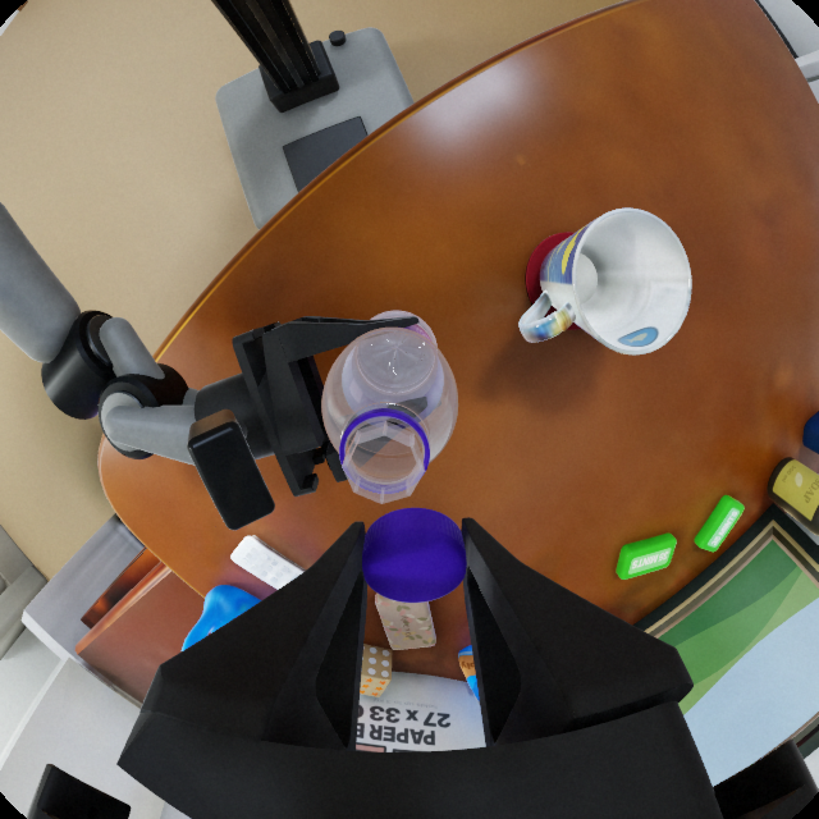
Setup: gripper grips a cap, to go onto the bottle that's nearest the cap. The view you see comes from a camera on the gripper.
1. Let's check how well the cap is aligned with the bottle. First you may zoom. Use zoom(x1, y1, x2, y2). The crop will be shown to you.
zoom(260, 330, 540, 610)
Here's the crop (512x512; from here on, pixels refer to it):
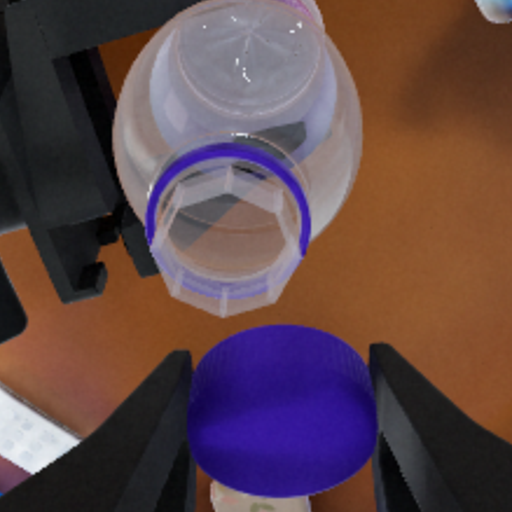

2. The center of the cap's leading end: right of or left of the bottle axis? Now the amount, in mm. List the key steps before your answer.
Leading end at (281, 393), bottle at (225, 254)
Gap along the axis ≈ 10.2 mm
Pushed straight on, it lands at (279, 356)
Its miss has a component of 57.4 px right
Scale that way ≈ 5.95 px/mm
Offset = 57.4 / 5.95 = 9.6 mm
Answer: Right, 9.6 mm

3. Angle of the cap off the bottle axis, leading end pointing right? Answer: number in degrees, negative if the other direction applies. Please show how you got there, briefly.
Leading end at (281, 393)
10 mm back along its center line: (282, 437)
If it were straight, that would be at (282, 433)
The difference has a component of 0.5 px right
At about 6.59 px/mm, that's 0.5 / 6.59 = 0.1 mm
Its rear end leans asin(0.1 / 10) = 1° that way, so its leading end points left
Answer: -1

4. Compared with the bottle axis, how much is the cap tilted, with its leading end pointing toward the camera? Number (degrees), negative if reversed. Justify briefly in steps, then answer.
Leading end at (281, 393)
10 mm back along its center line: (282, 437)
If it were straight, that would be at (282, 433)
The difference has a component of 3.8 px away from the camera
At about 4.72 px/mm, that's 3.8 / 4.72 = 0.8 mm
Its rear end leans asin(0.8 / 10) = 5° that way, so its leading end points toward the camera
Answer: +5

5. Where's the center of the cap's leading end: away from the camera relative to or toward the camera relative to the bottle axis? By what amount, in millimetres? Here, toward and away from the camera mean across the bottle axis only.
Away, 20.2 mm

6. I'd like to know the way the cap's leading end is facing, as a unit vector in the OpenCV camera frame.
[-0.02, -0.40, 0.92]
